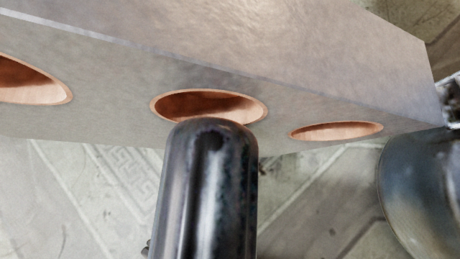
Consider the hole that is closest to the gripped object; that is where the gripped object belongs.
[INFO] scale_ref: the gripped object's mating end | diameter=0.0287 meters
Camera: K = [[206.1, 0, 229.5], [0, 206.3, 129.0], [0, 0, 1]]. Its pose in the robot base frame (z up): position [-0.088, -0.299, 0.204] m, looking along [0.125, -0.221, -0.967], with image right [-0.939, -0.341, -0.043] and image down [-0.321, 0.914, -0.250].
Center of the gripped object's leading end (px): [215, 125]
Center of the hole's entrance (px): [210, 113]
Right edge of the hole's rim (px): [261, 115]
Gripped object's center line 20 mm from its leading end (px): [208, 189]
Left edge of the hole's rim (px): [156, 110]
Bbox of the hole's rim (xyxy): [154, 91, 263, 126]
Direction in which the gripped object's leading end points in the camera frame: [0.08, -0.95, 0.29]
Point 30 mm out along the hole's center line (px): [204, 227]
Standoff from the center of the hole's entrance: 1.2 mm
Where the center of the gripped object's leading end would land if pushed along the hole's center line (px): [215, 122]

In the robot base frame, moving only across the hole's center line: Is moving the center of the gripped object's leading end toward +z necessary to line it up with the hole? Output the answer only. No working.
Yes

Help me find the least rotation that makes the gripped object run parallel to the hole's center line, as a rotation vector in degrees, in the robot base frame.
[-2, -1, 3]

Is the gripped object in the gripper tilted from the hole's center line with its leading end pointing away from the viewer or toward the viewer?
Away

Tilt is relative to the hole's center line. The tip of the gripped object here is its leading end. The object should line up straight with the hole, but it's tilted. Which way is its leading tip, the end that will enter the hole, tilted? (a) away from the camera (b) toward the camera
a

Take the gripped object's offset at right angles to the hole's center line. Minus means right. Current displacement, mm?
-1.7 mm

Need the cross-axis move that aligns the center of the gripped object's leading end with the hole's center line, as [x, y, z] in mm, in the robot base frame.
[0.5, 0.2, 9.0]

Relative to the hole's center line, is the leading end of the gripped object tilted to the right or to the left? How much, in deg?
4° right

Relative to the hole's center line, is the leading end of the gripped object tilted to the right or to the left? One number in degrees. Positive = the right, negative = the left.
4

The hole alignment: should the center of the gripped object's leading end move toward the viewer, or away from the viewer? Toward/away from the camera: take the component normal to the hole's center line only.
Toward

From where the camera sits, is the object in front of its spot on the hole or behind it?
behind
